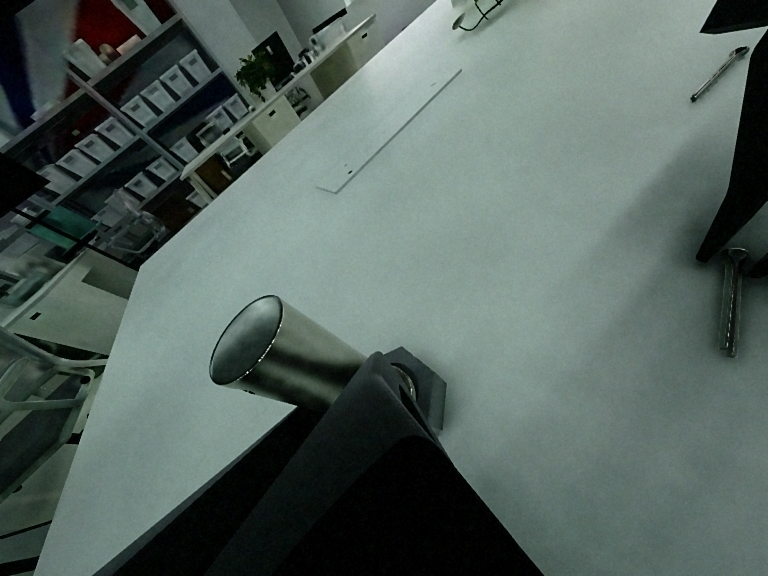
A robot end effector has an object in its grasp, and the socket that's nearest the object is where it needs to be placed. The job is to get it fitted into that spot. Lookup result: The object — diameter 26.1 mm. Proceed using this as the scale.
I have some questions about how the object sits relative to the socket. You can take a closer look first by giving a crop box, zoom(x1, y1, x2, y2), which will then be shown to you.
zoom(210, 260, 510, 560)
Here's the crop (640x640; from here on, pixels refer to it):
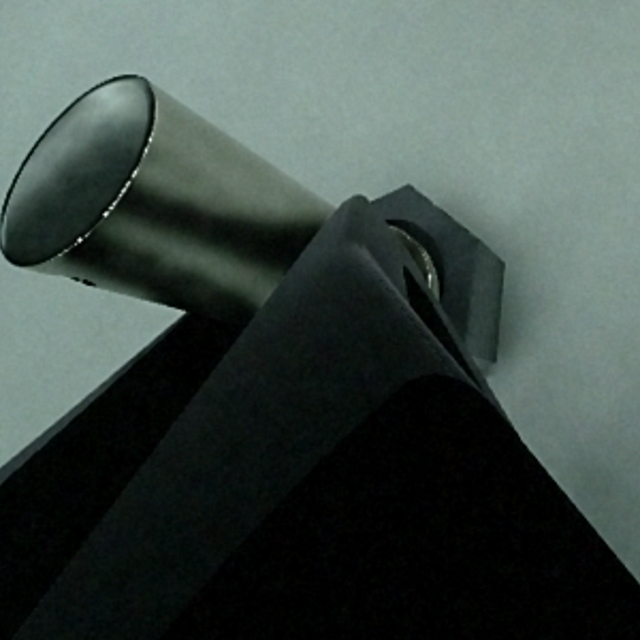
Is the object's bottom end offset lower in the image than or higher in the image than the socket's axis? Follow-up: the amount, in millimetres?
5 mm lower
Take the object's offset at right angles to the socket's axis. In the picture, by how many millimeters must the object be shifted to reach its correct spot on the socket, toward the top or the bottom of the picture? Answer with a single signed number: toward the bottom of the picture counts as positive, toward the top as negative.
-5 mm
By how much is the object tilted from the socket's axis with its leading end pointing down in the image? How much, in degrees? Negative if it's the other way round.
1
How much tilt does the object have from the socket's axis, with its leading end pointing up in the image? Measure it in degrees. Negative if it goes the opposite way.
-1
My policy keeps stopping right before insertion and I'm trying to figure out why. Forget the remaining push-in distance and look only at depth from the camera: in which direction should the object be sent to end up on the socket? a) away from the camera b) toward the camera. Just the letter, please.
a
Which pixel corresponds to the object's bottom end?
(374, 298)
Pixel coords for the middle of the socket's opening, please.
(389, 277)
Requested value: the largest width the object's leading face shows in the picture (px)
155
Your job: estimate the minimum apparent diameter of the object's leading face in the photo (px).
124
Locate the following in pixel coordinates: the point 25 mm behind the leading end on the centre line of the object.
(300, 264)
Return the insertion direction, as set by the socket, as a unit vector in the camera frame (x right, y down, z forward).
[0.44, 0.53, 0.72]
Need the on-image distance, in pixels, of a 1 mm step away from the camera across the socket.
3.9
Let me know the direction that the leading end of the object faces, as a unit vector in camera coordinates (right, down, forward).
[0.45, 0.55, 0.70]
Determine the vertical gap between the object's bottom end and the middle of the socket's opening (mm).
21
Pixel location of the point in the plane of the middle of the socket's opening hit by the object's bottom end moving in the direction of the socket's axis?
(416, 315)
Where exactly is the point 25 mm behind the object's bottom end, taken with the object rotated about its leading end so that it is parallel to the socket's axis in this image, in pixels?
(301, 269)
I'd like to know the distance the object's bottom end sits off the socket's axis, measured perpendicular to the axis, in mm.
10
